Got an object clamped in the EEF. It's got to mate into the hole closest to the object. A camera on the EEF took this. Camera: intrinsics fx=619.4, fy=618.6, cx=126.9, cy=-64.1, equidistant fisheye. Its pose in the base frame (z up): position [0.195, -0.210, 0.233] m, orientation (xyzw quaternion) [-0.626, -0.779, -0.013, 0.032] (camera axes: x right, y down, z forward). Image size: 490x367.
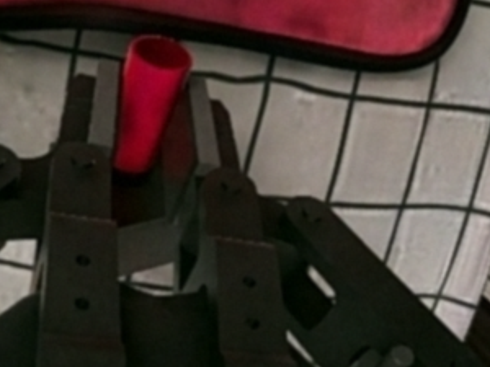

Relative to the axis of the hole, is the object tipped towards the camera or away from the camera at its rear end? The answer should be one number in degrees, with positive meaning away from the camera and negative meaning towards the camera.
4.8

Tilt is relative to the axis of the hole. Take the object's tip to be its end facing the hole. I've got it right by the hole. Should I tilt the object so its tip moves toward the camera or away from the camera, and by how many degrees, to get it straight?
Tip away from the camera, 4.8°

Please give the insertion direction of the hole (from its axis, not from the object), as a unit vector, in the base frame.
[0.88, 0.00, -0.47]

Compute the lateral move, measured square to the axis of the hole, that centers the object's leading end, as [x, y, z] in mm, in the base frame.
[0.1, 0.2, 0.2]

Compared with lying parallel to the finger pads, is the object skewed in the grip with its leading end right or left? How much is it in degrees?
0.0°
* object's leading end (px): (128, 157)
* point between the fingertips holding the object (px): (144, 110)
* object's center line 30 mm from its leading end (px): (155, 74)
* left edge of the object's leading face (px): (105, 150)
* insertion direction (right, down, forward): [-0.22, 0.87, 0.44]
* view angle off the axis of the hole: 43.6°
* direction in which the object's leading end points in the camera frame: [-0.23, 0.90, 0.36]
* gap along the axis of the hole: 0.0031 m
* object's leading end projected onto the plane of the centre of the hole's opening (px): (126, 164)
